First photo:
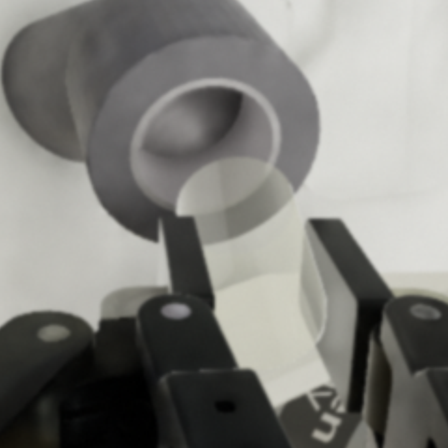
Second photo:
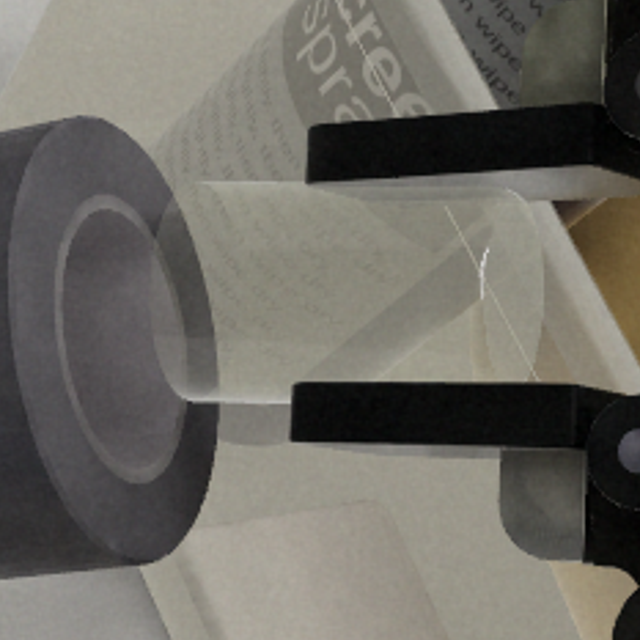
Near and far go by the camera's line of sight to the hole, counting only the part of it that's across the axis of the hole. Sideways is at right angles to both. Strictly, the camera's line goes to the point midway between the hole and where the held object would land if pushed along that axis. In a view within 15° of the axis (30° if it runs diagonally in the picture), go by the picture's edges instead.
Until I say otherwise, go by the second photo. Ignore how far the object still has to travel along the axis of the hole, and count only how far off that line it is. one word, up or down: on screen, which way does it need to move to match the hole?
down
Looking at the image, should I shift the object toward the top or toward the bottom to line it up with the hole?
Shift it toward the bottom of the image.
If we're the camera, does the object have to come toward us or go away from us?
toward us
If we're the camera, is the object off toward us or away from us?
away from us
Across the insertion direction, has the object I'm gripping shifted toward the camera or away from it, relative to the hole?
It has shifted away from the camera.
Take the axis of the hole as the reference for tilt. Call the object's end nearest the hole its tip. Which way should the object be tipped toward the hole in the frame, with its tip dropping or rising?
dropping
